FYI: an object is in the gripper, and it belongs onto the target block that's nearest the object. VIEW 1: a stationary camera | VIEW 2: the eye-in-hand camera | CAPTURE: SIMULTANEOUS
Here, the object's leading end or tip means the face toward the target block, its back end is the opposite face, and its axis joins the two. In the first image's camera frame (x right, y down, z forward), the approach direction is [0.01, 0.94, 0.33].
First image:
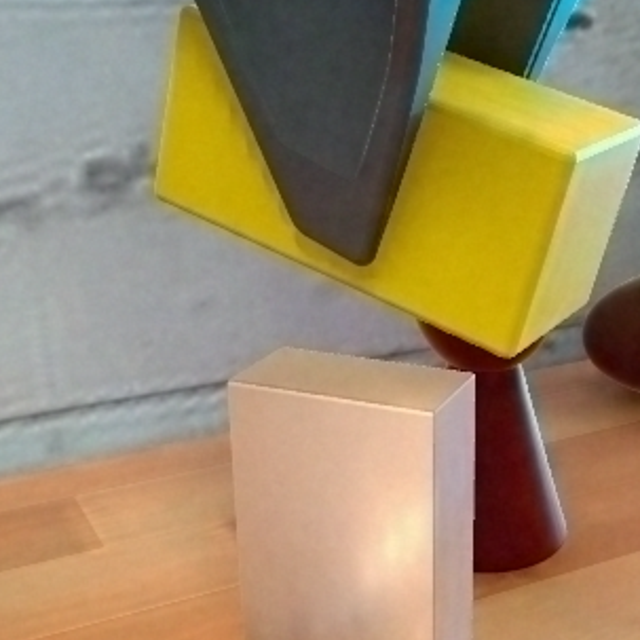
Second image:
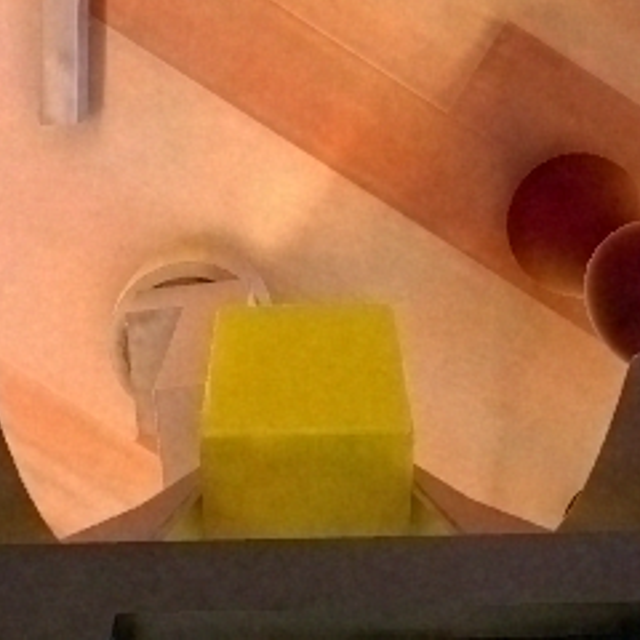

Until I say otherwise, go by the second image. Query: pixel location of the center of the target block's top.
(199, 462)
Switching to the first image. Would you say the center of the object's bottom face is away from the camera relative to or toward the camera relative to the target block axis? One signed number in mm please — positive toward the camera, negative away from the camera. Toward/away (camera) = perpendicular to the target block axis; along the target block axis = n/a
-21.0
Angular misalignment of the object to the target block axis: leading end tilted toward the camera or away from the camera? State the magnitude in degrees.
8° away
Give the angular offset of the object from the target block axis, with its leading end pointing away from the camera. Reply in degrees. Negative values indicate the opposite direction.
8
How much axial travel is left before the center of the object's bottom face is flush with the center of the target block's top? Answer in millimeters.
11.5 mm
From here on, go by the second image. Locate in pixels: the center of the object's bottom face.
(306, 449)
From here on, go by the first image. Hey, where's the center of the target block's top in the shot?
(349, 376)
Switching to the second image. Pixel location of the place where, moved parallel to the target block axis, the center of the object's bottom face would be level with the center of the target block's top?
(305, 417)
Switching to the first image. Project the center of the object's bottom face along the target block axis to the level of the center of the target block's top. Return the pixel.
(371, 327)
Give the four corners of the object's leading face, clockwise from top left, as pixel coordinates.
(148, 198), (264, 166), (588, 305), (509, 364)
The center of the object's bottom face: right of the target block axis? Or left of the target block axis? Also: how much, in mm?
3.2 mm right
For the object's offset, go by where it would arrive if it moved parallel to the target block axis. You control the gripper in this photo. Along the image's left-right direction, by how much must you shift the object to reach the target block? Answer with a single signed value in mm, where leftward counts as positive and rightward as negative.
+3.2 mm
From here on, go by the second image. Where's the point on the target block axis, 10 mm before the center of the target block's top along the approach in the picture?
(193, 493)
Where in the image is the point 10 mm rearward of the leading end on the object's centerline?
(306, 497)
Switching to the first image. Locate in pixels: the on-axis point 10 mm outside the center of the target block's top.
(348, 303)
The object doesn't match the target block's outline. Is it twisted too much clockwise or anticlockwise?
clockwise
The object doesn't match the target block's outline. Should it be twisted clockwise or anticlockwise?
anticlockwise
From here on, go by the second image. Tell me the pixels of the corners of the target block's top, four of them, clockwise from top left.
(148, 388), (232, 378), (250, 535), (167, 546)
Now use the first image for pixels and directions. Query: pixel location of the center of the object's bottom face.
(370, 252)
